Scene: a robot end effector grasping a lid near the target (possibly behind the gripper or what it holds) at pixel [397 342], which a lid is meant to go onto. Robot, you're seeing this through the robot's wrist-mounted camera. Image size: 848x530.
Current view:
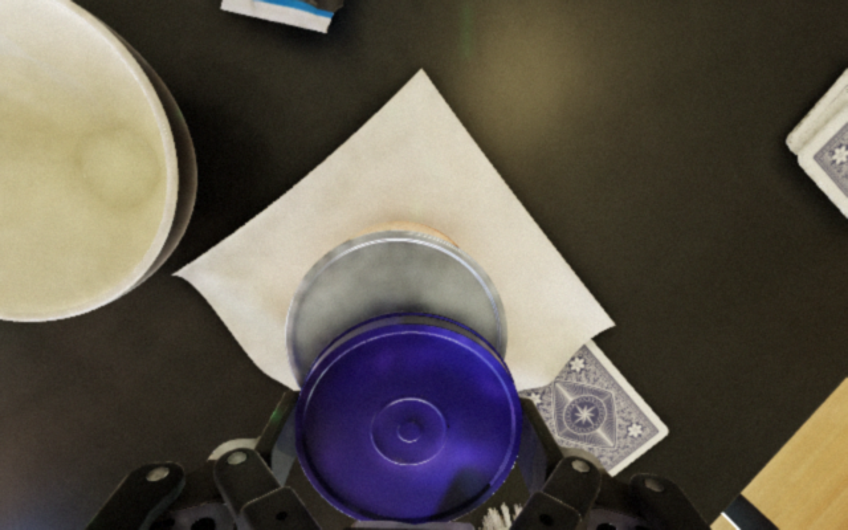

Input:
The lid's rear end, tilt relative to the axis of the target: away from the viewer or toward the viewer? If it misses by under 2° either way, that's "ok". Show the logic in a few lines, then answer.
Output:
Leading end at [409, 414]
10 mm back along its center line: [409, 429]
If it were straight, that would be at [409, 429]
The difference has a component of 0.1 px away from the viewer
At about 2.38 px/mm, that's 0.1 / 2.38 = 0.0 mm
Its rear end leans asin(0.0 / 10) = 0° that way
=> ok

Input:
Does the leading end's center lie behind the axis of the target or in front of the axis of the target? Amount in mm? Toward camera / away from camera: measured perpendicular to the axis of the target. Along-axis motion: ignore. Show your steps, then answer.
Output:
Leading end at [409, 414], target at [397, 342]
Gap along the axis ≈ 1.0 mm
Pushed straight on, it lands at [409, 413]
Its miss has a component of 71.5 px away from the viewer
Scale that way ≈ 2.33 px/mm
Offset = 71.5 / 2.33 = 30.7 mm
=> behind, 30.7 mm

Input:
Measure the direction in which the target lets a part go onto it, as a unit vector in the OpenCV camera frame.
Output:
[-0.05, -0.20, 0.98]

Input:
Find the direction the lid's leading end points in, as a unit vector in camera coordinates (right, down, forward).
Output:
[-0.04, -0.20, 0.98]
